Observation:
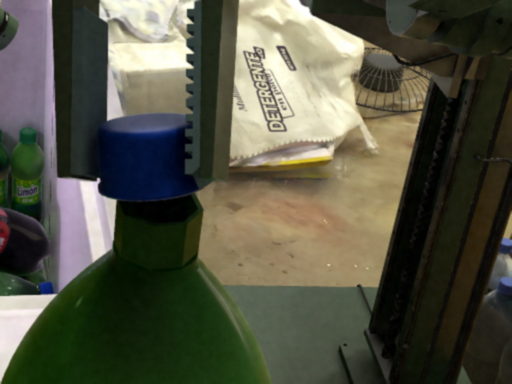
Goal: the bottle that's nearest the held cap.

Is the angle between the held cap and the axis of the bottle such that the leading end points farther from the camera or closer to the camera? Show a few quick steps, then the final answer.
If it were straight, the held cap would be seen about 60° from end-on
It's seen about 74° from end-on
Its top leans 74 - 60 = 14° farther from the camera, so its leading end points closer to the camera
Answer: Closer
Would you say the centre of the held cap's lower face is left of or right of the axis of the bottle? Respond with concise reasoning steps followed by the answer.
Leading end at (153, 185), bottle at (160, 203)
Gap along the axis ≈ 5.4 mm
Pushed straight on, it lands at (151, 201)
Its miss has a component of 8.4 px left
Scale that way ≈ 3.47 px/mm
Offset = 8.4 / 3.47 = 2.4 mm
Answer: Left
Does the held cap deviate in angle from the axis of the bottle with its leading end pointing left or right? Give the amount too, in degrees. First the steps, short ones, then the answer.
Leading end at (153, 185)
10 mm back along its center line: (150, 151)
If it were straight, that would be at (156, 154)
The difference has a component of 6.2 px left
At about 3.55 px/mm, that's 6.2 / 3.55 = 1.7 mm
Its top leans asin(1.7 / 10) = 10° that way, so its leading end points right
Answer: Right, 10 deg
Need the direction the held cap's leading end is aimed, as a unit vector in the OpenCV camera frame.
[0.05, 0.96, 0.28]
